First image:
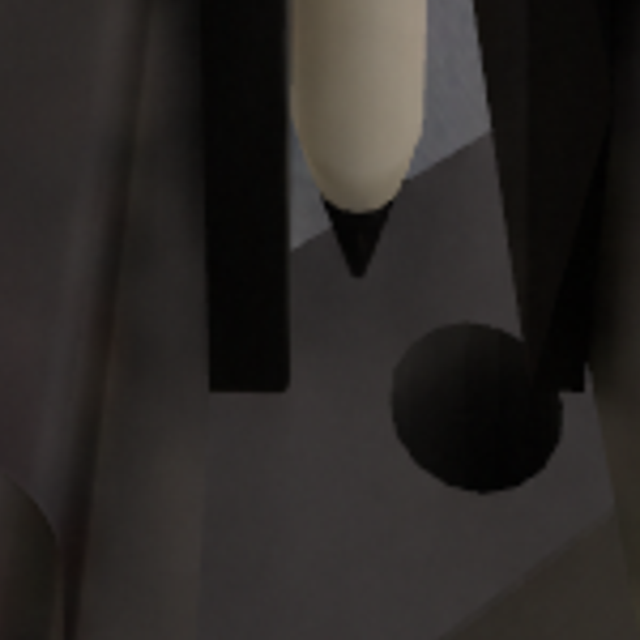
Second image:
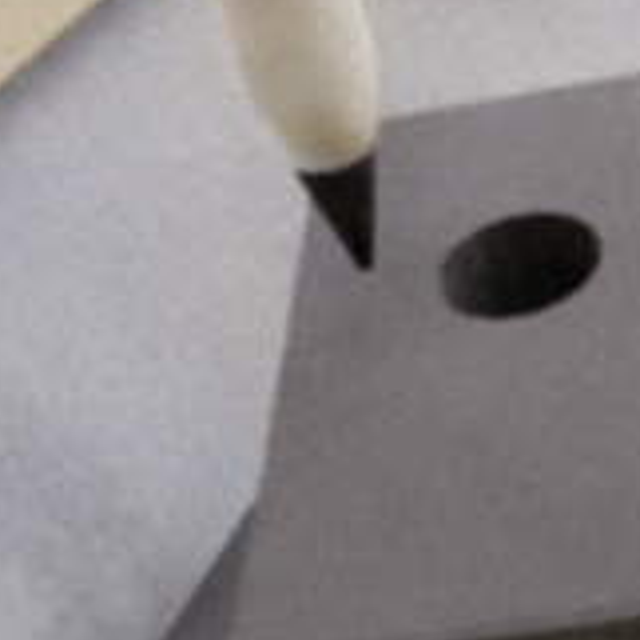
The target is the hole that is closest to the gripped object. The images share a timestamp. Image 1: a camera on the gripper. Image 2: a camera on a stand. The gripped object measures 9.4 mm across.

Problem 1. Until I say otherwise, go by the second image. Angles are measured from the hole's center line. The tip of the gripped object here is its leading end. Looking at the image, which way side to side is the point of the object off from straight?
Left
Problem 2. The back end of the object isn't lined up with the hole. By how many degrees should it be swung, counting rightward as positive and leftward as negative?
-2°
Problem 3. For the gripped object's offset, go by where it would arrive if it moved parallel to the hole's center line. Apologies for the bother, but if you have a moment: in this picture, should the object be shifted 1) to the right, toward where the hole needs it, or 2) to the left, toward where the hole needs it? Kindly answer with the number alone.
1
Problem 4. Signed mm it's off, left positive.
10.9 mm
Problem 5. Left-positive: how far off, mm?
10.9 mm
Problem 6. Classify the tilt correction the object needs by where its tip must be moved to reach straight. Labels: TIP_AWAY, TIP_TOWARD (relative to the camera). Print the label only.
TIP_TOWARD
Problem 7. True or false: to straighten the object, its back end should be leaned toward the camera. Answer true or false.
false
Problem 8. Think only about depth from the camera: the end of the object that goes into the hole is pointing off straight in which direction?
Away from the camera
